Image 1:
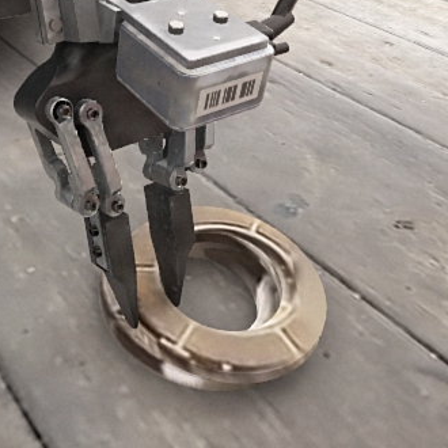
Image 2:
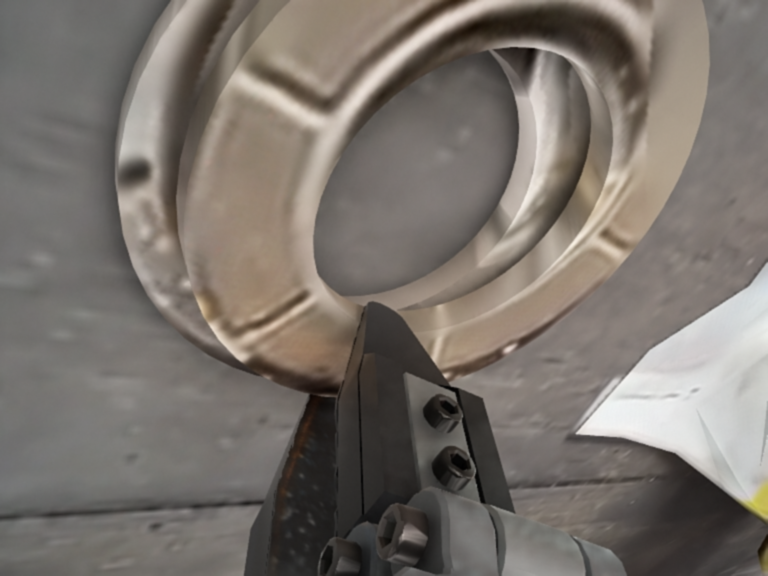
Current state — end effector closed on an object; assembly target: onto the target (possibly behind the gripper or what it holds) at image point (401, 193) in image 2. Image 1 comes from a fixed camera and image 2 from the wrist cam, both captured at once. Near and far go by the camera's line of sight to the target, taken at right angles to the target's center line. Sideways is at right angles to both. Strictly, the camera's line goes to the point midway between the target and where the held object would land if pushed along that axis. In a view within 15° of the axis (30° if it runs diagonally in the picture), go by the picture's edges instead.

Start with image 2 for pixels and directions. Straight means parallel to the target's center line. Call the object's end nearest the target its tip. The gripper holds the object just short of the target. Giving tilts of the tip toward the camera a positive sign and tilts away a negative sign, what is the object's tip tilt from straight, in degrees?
+3°

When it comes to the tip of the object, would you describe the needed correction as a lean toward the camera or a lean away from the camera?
Away

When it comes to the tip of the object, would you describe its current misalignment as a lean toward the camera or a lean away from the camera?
Toward

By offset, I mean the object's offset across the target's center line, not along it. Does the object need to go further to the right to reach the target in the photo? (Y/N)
N

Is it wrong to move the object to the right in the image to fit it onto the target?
Yes

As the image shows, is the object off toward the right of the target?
Yes
